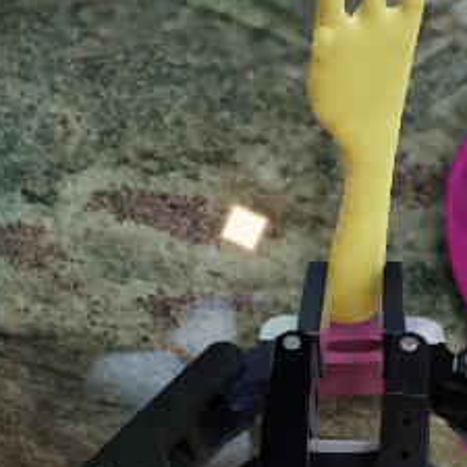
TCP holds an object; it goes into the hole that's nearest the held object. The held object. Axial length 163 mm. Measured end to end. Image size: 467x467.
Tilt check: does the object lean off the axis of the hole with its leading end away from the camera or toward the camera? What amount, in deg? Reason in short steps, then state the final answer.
If it were straight, the object would be seen about 30° from end-on
It's seen about 28° from end-on
Its back end leans 30 - 28 = 2° toward the camera, so its leading end points away from the camera
Answer: away, 2°
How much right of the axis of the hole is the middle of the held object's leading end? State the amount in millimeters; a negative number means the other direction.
-3.9
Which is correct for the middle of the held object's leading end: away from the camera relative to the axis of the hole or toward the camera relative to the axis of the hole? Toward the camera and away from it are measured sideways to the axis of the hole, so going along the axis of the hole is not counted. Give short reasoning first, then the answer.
Leading end at (348, 321), hole at (355, 346)
Gap along the axis ≈ 0.9 mm
Pushed straight in, it lands at (348, 322)
Its miss has a component of 22.5 px away from the camera
Scale that way ≈ 2.17 px/mm
Offset = 22.5 / 2.17 = 10.4 mm
Answer: away
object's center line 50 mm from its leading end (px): (354, 250)
